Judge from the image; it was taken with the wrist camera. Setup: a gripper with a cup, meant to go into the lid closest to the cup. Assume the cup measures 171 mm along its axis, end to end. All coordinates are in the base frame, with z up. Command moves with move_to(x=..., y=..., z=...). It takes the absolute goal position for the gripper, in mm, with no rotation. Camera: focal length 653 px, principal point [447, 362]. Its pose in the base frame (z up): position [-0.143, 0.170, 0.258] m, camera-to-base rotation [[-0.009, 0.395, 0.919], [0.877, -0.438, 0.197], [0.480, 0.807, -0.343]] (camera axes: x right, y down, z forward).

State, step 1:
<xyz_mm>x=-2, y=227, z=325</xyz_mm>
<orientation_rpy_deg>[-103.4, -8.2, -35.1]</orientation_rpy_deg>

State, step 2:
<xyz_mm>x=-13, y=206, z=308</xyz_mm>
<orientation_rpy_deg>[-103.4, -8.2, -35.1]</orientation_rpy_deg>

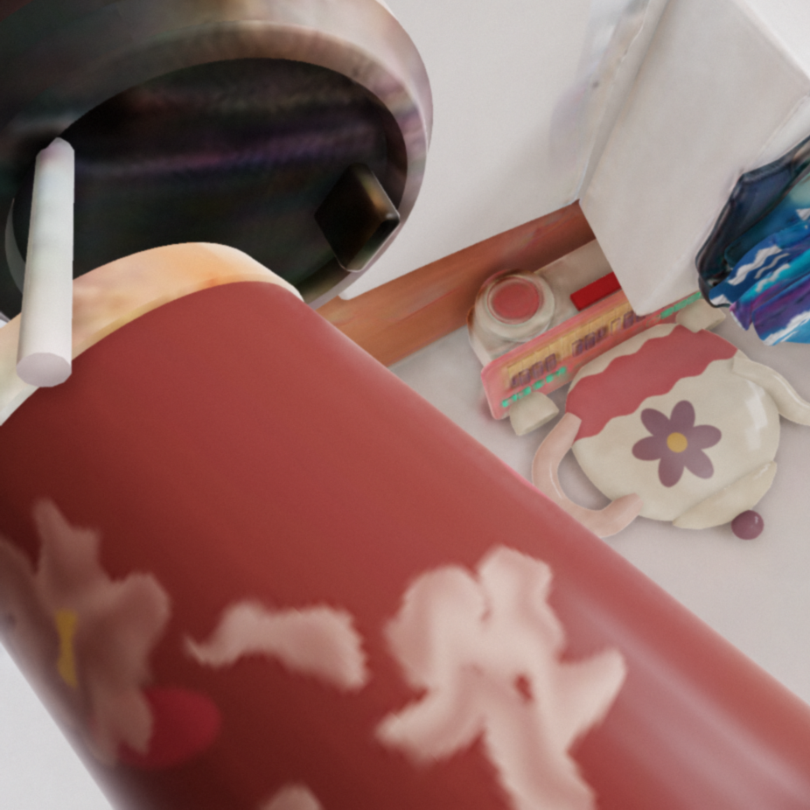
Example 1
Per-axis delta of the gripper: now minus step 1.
x=-11, y=-21, z=-17
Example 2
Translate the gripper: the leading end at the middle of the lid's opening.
move_to(x=-17, y=235, z=289)
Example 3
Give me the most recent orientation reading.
[-103.4, -8.2, -35.1]
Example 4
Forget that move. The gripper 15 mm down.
move_to(x=-13, y=206, z=293)
